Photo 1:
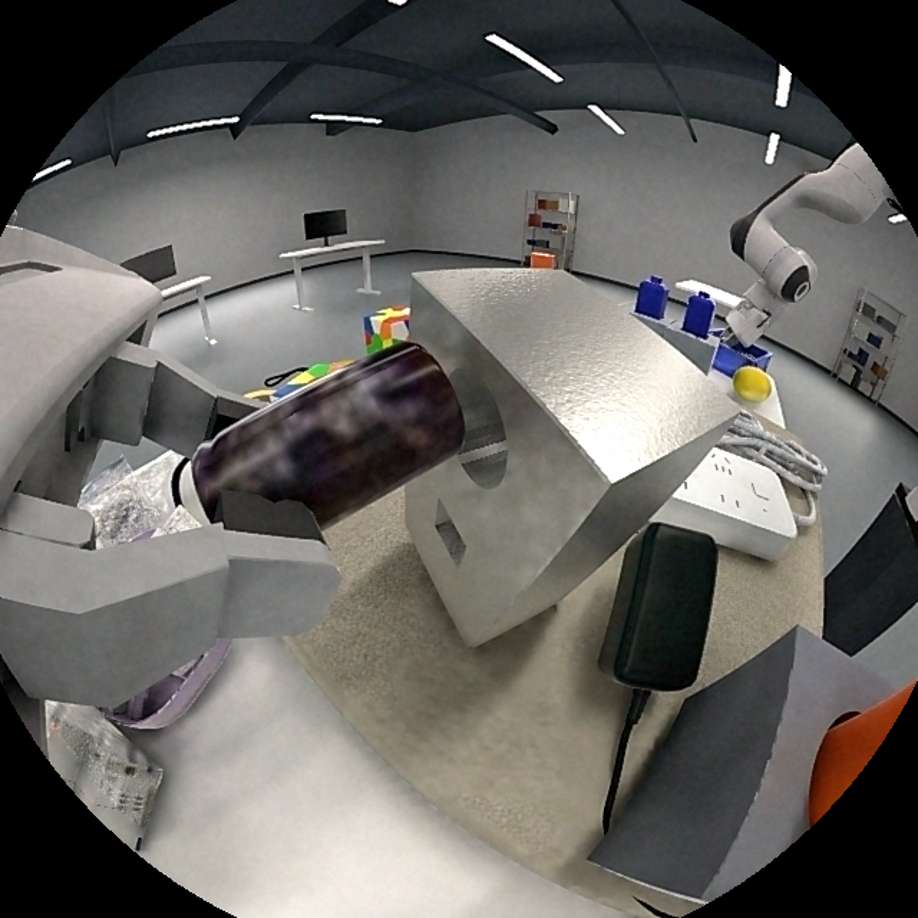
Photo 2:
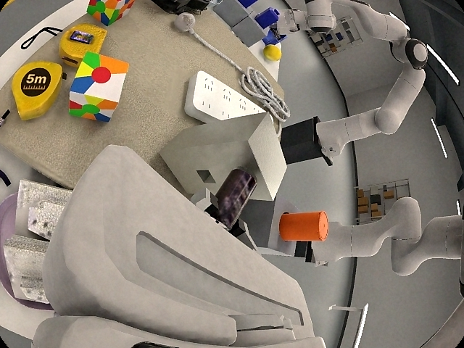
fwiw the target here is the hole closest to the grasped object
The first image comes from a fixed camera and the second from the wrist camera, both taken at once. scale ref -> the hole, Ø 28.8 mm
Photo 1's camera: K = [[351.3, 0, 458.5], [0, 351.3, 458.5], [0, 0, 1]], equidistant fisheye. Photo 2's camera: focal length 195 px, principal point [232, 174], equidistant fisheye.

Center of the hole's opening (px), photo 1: [471, 429]
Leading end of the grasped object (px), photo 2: [244, 177]
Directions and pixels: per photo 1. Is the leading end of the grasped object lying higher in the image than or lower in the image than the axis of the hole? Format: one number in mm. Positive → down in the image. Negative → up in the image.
-9.4
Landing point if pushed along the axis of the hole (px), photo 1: [462, 389]
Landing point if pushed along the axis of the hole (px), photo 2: [247, 172]
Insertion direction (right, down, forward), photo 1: [0.88, -0.28, 0.38]
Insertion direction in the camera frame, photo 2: [0.44, -0.67, 0.60]
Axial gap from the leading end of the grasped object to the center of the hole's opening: 7.6 mm
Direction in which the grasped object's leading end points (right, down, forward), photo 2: [0.50, -0.76, 0.42]
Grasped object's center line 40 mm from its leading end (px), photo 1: [265, 485]
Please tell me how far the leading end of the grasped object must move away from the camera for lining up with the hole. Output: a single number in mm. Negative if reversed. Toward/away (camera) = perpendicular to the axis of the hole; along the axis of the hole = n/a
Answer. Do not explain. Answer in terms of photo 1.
0.7
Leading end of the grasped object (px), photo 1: [431, 396]
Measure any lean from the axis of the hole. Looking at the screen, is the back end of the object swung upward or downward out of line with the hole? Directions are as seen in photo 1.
downward
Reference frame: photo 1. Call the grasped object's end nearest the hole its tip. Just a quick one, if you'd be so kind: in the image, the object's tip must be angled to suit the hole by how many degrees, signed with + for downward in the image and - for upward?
+12.0°
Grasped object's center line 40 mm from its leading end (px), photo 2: [222, 213]
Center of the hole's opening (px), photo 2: [243, 177]
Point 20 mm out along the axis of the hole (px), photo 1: [388, 453]
